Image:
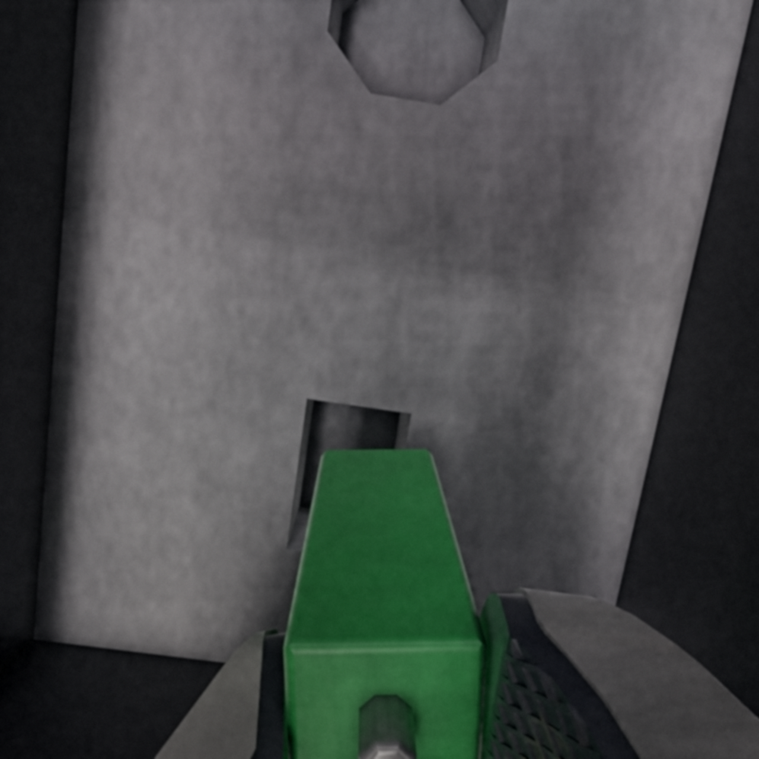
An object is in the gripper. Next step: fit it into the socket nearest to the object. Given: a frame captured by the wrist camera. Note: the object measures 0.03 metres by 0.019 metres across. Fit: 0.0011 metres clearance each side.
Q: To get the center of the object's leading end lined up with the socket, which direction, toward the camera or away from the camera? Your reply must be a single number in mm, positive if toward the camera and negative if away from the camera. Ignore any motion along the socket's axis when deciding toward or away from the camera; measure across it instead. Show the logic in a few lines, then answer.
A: Leading end at x=376, y=526, socket at x=347, y=482
Gap along the axis ≈ 15.8 mm
Pushed straight in, it lands at x=375, y=495
Its miss has a component of 12.8 px away from the camera
Scale that way ≈ 4.72 px/mm
Offset = 12.8 / 4.72 = 2.7 mm
Final answer: +2.7
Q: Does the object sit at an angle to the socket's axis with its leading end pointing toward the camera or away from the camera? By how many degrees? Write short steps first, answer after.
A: If it were straight, the object would be seen about 23° from end-on
It's seen about 28° from end-on
Its tail end leans 28 - 23 = 5° away from the camera, so its leading end points toward the camera
Final answer: toward, 5°
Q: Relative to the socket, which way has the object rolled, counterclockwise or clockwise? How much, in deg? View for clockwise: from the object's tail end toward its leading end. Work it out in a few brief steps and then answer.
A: Across its leading end, its midline runs from x=323, y=527 to x=430, y=525
Matched to the socket, that would run from x=323, y=519 to x=429, y=533
So it's rolled about 9° counterclockwise
Final answer: counterclockwise, 9°
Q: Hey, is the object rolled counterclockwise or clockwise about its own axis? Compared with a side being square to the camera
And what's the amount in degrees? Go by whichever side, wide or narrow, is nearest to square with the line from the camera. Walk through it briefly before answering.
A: Across its leading end, its midline runs from x=323, y=527 to x=430, y=525
Square to the camera, that would run from x=323, y=528 to x=430, y=524
So it's rolled about 2° clockwise
Final answer: clockwise, 2°
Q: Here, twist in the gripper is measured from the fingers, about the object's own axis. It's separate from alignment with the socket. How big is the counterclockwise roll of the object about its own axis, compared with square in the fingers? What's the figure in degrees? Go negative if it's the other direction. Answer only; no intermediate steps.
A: 0
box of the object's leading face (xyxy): [321, 446, 432, 601]
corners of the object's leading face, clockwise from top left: x=321, y=447, x=432, y=446, x=428, y=599, x=325, y=601
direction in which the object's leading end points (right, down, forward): [-0.02, -0.25, 0.97]
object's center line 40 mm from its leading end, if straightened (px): x=384, y=668
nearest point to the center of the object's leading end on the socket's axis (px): x=345, y=511
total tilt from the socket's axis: 5°
